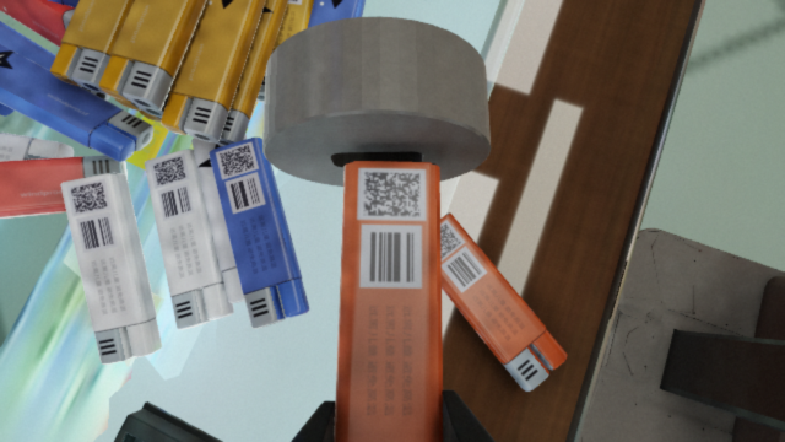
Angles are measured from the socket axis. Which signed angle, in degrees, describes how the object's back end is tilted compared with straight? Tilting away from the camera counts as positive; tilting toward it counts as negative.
-2°
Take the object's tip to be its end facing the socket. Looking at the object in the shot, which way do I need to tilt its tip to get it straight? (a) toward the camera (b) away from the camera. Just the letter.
a
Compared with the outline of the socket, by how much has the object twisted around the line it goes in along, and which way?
Clockwise, 3°.
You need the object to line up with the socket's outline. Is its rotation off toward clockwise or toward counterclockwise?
It's off toward clockwise.
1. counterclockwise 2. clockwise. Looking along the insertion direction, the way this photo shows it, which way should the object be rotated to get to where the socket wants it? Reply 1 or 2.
1
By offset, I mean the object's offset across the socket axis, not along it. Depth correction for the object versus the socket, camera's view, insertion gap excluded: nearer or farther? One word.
farther
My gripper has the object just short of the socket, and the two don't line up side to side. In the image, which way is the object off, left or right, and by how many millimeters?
Right, 3.9 mm
